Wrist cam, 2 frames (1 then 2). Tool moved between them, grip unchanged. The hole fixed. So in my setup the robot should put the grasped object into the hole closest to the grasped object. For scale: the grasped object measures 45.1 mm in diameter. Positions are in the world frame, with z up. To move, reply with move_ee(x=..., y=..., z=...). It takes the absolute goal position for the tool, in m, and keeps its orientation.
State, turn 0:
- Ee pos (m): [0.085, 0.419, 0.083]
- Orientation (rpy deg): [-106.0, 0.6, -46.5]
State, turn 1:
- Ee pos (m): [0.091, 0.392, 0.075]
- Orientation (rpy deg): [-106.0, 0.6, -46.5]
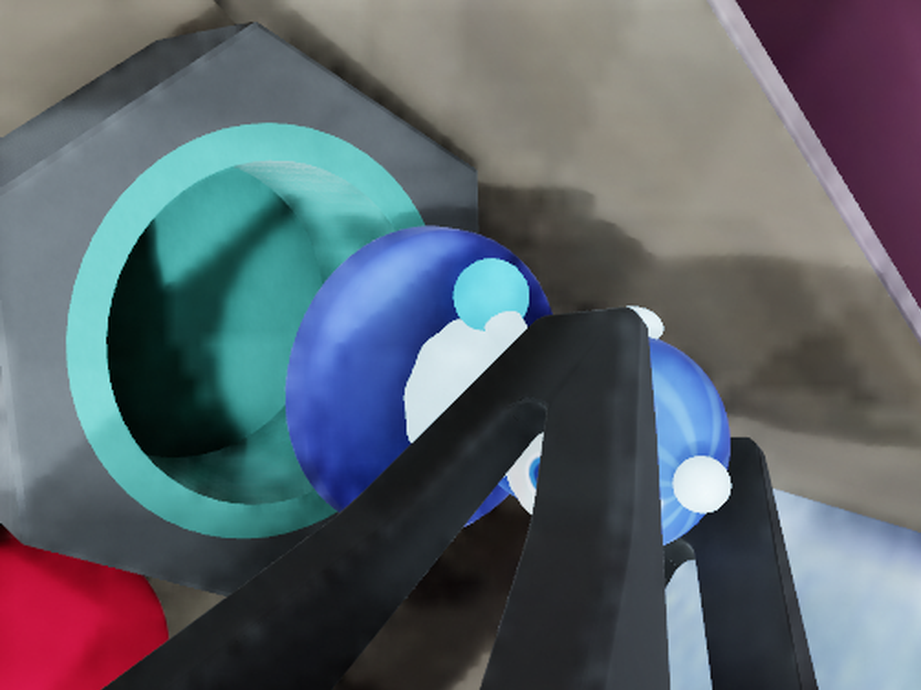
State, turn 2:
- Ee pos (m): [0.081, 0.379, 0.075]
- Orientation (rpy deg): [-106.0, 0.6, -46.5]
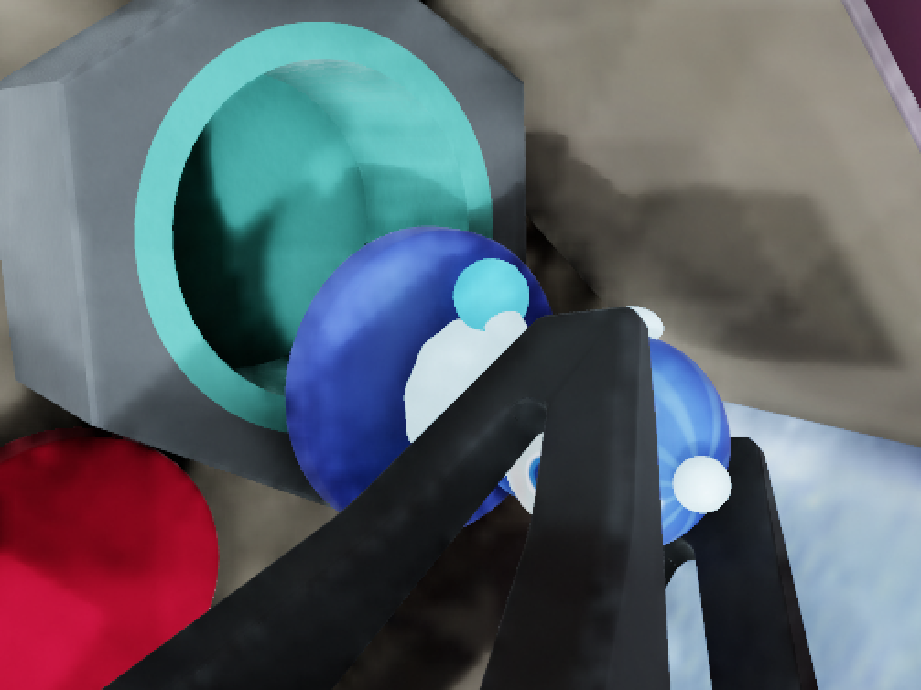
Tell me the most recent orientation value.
[-106.0, 0.6, -46.5]
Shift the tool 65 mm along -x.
move_ee(x=0.016, y=0.379, z=0.075)
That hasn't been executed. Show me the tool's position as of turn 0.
[0.085, 0.419, 0.083]
